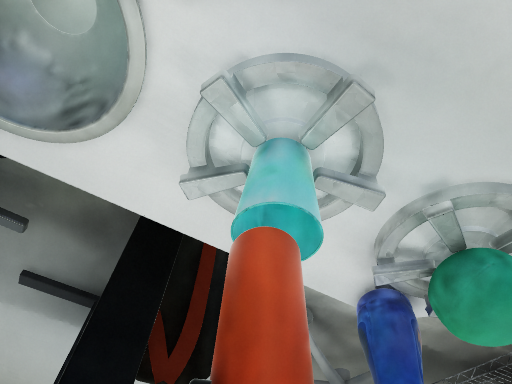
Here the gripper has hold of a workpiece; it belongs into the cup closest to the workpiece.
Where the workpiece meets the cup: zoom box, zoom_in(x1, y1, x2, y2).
zoom_in(90, 74, 400, 384)
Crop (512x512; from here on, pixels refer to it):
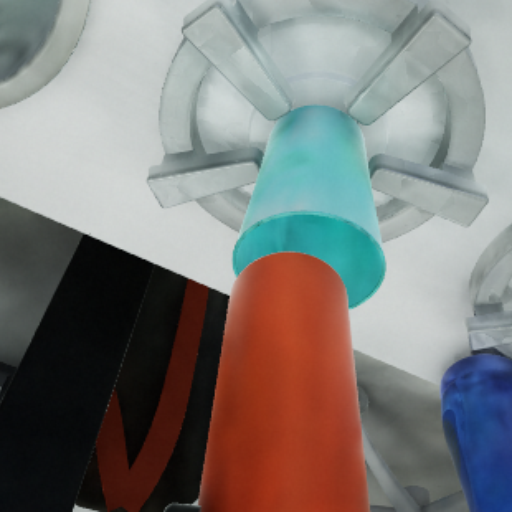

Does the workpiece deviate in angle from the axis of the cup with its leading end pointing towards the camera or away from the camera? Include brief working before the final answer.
If it were straight, the workpiece would be seen about 51° from end-on
It's seen about 38° from end-on
Its rear end leans 51 - 38 = 13° towards the camera, so its leading end points away from the camera
=> away

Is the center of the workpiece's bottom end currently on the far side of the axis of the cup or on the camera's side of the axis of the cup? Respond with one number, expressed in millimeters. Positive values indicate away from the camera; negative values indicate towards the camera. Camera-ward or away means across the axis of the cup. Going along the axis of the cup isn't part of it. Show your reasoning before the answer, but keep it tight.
Leading end at (288, 298), cup at (307, 268)
Gap along the axis ≈ 12.1 mm
Pushed straight in, it lands at (291, 268)
Its miss has a component of 1.2 px away from the camera
Scale that way ≈ 2.14 px/mm
Offset = 1.2 / 2.14 = 0.6 mm
=> 0.6

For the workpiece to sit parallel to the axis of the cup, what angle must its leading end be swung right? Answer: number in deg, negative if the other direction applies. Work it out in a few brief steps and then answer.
Leading end at (288, 298)
50 mm back along its center line: (291, 439)
If it were straight, that would be at (271, 467)
The difference has a component of 17.5 px right
At about 4.42 px/mm, that's 17.5 / 4.42 = 4.0 mm
Its rear end leans asin(4.0 / 50) = 5° that way, so its leading end points left
=> 5

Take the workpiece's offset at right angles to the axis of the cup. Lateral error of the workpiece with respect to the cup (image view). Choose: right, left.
Left

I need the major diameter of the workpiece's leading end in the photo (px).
116

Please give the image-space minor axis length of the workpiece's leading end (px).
93

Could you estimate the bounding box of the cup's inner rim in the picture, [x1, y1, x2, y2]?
[236, 215, 381, 313]

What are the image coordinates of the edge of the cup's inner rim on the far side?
(303, 314)

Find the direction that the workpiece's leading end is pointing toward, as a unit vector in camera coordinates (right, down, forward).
[0.01, -0.46, 0.89]

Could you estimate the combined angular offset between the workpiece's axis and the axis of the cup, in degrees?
14
